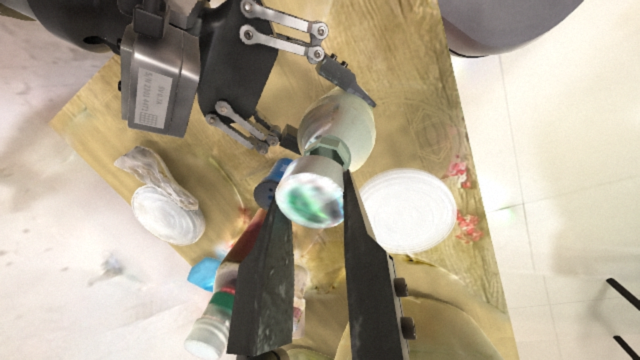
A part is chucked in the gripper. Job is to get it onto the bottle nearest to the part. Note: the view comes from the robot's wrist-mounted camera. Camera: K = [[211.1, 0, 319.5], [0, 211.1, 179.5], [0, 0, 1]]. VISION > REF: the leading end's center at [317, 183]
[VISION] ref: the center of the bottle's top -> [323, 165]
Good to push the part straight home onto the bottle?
No. Swing the part's tail end 4° left and 9° toward the camera, pivoting on its leading end. Then guide it straight on.

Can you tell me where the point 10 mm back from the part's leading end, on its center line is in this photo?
[313, 198]

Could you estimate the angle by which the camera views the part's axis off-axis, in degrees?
40°

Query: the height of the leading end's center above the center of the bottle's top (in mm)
19.4 mm

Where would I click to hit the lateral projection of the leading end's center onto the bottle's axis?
[317, 183]

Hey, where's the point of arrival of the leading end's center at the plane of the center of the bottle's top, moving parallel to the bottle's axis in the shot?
[324, 165]

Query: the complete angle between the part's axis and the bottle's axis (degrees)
9°
